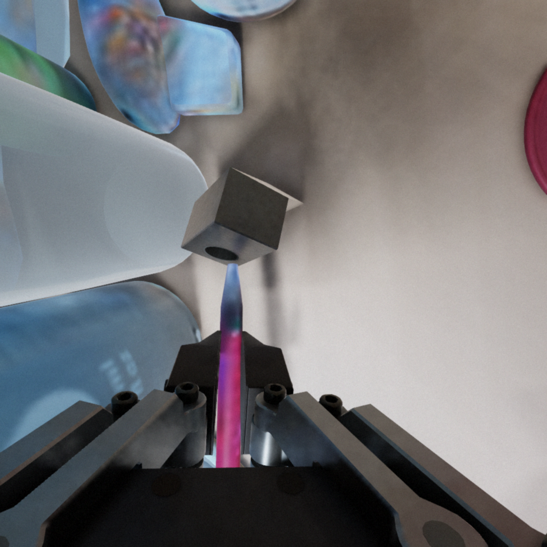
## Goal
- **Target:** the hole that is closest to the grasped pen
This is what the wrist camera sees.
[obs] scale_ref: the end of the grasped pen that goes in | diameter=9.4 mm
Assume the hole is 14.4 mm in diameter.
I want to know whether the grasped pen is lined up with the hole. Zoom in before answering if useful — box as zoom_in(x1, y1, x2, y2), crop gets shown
zoom_in(160, 220, 290, 350)
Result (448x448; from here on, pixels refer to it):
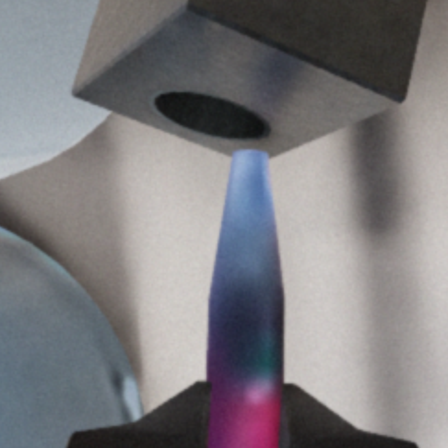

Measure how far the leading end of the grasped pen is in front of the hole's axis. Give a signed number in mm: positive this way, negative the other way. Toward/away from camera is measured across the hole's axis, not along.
1.6

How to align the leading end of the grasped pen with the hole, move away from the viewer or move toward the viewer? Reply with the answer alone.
Away

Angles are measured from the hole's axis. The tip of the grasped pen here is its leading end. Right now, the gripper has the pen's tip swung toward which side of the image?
Left

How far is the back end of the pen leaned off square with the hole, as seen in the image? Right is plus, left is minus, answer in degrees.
12.9°

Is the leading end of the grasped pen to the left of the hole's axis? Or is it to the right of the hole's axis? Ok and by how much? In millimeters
Right, 6.1 mm

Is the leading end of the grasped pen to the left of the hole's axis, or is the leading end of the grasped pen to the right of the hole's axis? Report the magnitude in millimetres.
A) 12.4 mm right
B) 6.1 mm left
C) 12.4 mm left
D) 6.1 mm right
D

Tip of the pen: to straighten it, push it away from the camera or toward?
Away

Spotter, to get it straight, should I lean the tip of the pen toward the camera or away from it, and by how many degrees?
Away from the camera, 9.5°

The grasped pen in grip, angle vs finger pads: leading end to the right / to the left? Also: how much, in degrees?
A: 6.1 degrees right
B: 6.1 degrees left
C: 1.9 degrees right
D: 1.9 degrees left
D
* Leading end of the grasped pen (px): (250, 152)
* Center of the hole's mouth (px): (209, 116)
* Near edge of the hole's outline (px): (213, 96)
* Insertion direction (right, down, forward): [0.20, -0.93, 0.31]
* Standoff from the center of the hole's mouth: 3.9 mm
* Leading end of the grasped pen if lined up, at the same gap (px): (202, 144)
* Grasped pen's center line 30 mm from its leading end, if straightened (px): (190, 385)
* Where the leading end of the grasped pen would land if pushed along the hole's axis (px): (257, 124)
